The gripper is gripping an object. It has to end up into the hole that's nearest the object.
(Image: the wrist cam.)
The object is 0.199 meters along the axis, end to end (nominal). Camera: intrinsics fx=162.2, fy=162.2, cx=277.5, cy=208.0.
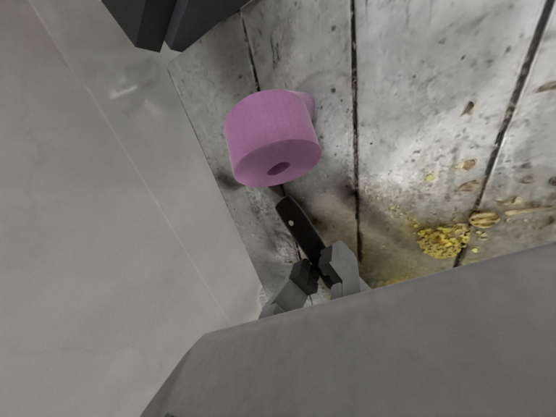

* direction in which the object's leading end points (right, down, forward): [-0.53, -0.83, 0.19]

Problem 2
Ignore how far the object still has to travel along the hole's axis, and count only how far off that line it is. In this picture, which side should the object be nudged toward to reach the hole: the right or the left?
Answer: It should be nudged toward the right.
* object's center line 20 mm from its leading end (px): (295, 221)
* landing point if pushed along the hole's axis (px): (273, 170)
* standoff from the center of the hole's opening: 25.1 mm
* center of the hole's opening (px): (278, 169)

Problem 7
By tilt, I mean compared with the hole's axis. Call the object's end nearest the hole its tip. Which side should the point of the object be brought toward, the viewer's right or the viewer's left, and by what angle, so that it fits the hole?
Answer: The viewer's right, 17°
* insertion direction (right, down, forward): [-0.25, -0.95, 0.21]
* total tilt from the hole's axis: 17 deg
